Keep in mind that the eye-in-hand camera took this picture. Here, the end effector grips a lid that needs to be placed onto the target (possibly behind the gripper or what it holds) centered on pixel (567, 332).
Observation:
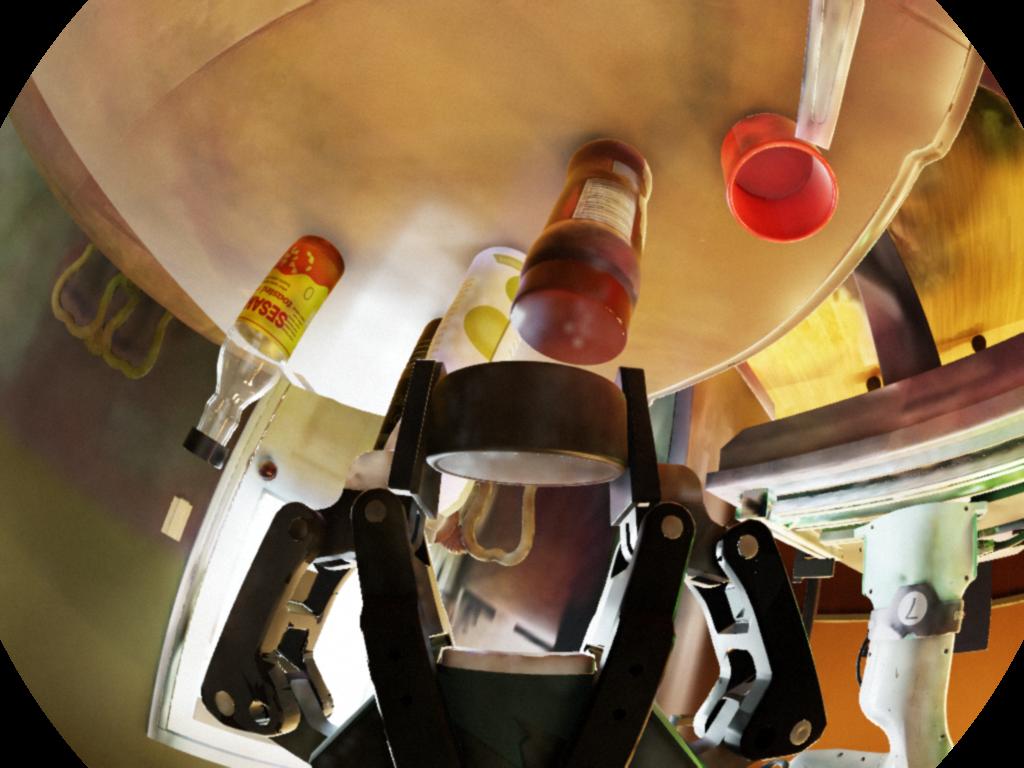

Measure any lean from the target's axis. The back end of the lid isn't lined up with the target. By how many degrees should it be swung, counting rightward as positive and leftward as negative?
-14°
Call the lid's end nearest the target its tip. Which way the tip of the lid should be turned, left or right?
It should be turned to the right.
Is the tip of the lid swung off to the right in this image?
No.
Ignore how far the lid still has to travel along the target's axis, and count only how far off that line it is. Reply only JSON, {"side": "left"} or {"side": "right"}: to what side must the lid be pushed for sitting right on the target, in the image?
{"side": "right"}
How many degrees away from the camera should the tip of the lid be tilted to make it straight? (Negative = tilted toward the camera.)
5°
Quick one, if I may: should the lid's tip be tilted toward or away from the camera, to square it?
Away
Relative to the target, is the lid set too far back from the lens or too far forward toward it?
Too far forward toward the lens, 14 mm.
